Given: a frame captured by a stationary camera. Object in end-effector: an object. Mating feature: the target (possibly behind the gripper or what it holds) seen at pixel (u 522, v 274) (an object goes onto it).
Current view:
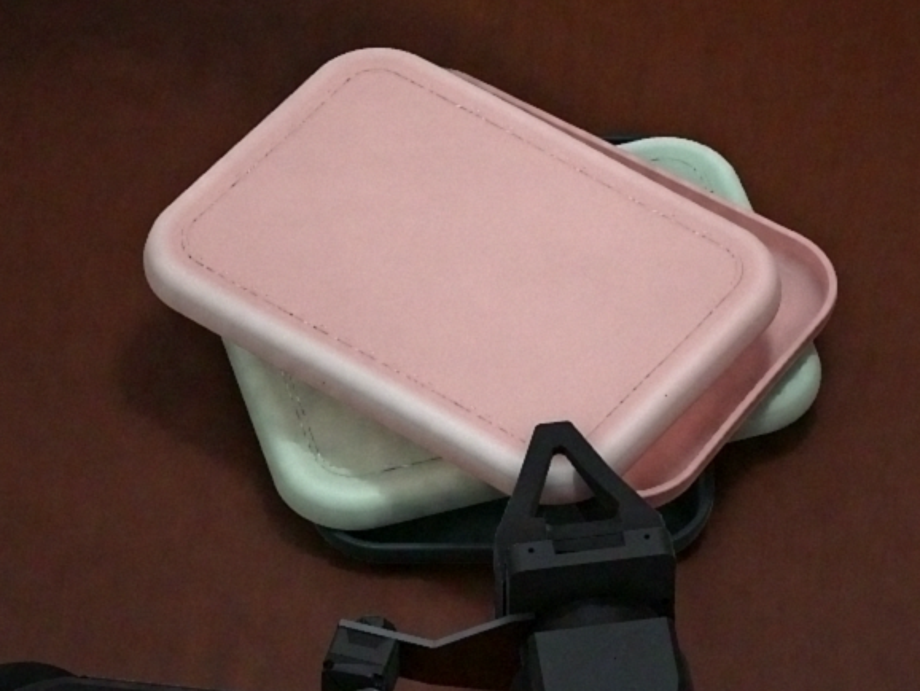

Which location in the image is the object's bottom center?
[462, 277]
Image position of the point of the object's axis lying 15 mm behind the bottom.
[461, 252]
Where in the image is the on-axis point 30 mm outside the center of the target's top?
[522, 225]
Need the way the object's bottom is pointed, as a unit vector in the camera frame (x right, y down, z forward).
[0.00, 0.69, 0.72]
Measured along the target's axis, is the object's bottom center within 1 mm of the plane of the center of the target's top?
no
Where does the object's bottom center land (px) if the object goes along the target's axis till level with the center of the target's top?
[462, 307]
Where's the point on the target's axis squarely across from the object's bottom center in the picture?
[522, 244]
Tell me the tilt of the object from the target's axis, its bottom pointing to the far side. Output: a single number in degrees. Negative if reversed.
0
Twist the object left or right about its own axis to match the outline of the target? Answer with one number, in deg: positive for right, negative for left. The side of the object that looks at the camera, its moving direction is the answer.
3
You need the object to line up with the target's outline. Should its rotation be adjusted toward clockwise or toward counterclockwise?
It should be adjusted toward counterclockwise.
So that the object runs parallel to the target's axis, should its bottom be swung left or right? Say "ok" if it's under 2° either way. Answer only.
ok
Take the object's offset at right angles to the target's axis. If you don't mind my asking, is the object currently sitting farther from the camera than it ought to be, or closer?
closer
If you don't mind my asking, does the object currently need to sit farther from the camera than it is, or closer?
farther
